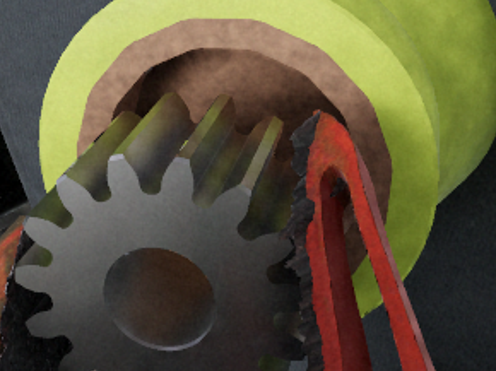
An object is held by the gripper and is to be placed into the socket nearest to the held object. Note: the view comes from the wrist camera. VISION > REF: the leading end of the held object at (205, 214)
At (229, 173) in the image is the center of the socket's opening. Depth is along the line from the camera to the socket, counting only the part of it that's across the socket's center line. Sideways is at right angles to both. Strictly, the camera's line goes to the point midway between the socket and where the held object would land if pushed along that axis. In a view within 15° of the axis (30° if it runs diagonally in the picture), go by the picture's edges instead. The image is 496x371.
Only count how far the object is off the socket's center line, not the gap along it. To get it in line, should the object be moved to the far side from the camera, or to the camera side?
To the camera side, 5.1 mm.
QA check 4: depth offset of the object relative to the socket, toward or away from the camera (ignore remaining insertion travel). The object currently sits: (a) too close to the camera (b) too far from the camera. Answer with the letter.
b
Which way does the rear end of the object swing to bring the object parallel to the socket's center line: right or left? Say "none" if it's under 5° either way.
none
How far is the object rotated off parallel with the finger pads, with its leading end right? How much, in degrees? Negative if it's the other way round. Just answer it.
0.2
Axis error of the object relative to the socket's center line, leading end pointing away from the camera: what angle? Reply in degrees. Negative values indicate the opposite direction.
0.3
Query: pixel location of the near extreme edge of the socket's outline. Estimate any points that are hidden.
(289, 64)
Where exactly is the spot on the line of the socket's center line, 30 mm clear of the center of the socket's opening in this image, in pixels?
(178, 264)
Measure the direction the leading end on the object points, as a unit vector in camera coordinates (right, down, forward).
[0.20, -0.32, 0.93]
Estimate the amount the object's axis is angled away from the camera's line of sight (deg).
30.5
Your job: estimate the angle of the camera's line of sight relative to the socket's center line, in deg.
27.7
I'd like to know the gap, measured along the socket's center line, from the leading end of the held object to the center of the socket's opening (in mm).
6.8
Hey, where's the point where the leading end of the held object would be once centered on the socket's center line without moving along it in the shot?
(219, 190)
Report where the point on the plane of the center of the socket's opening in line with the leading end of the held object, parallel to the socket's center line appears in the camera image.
(215, 196)
